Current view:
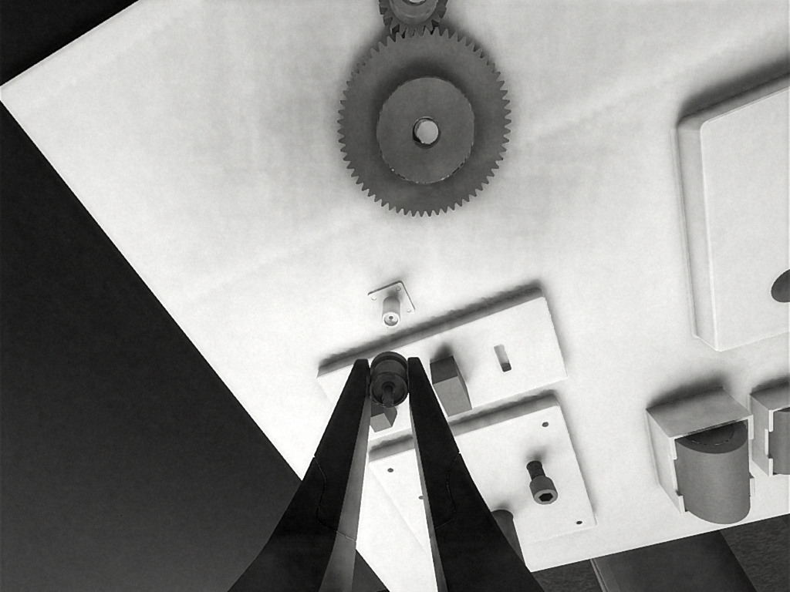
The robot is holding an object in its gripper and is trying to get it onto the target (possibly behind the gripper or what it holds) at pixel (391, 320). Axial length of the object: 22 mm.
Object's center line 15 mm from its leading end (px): (388, 390)
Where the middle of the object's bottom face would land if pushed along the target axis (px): (391, 328)
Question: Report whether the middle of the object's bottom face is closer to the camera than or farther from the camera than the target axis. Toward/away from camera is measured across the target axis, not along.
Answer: Farther
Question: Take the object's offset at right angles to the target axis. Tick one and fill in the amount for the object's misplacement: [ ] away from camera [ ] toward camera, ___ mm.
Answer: Away from camera, 4 mm
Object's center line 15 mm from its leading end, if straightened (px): (389, 396)
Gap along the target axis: 29 mm
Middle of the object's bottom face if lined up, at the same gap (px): (389, 360)
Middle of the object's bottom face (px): (389, 368)
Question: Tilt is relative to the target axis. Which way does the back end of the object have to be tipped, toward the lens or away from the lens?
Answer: Away from the lens
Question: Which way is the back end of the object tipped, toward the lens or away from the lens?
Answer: Toward the lens
